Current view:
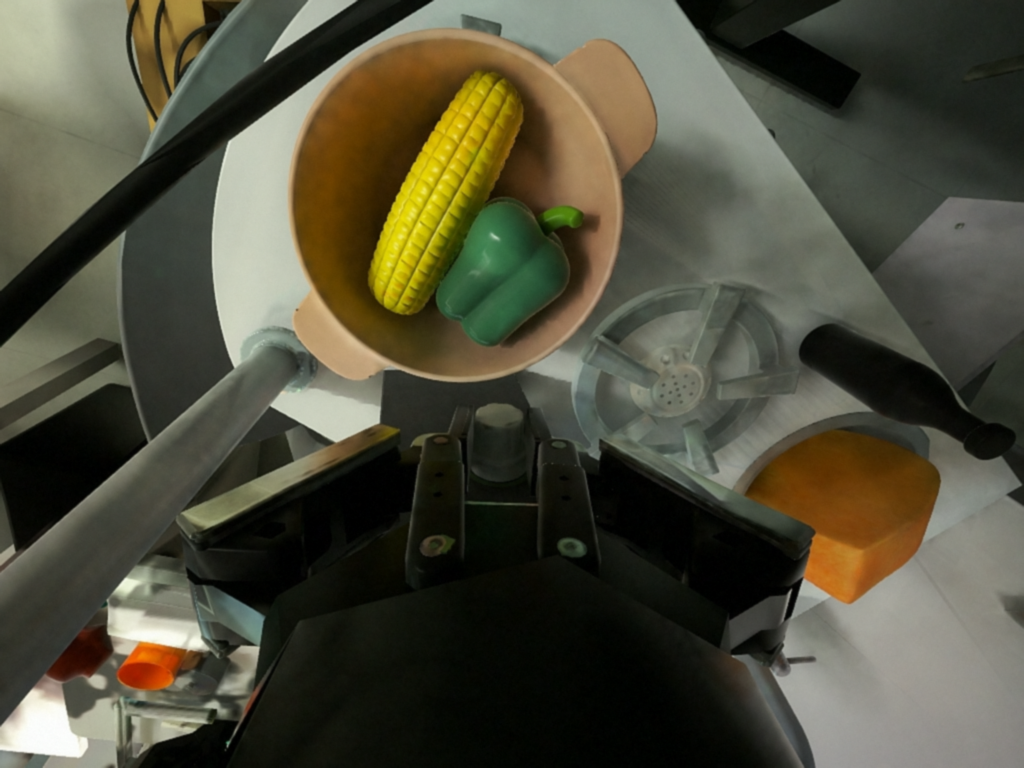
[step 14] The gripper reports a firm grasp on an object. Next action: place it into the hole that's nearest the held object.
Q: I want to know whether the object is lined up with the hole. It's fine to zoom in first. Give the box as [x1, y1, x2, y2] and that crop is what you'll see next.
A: [390, 380, 550, 540]
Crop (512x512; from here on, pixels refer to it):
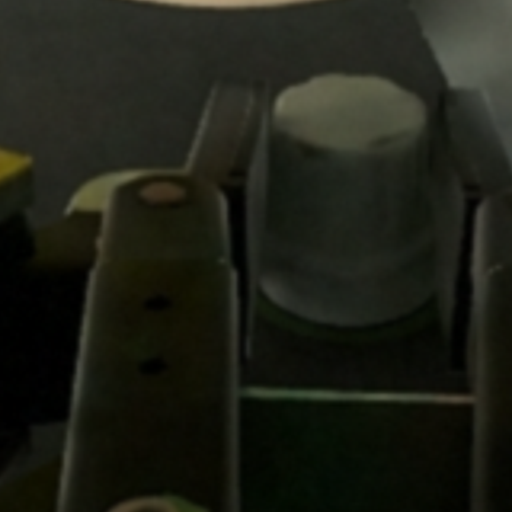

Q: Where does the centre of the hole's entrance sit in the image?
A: (346, 258)

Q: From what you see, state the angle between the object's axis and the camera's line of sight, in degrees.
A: 52

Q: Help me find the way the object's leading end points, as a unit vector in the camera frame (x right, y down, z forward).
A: [-0.02, 0.89, 0.46]

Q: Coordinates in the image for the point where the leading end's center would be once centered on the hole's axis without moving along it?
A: (347, 244)

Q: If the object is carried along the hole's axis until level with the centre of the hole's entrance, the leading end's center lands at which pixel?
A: (346, 281)

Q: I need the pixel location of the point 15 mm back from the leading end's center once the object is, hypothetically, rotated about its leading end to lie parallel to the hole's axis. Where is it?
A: (355, 172)

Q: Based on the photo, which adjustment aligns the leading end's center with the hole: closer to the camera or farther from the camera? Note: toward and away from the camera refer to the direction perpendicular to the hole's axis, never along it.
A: farther
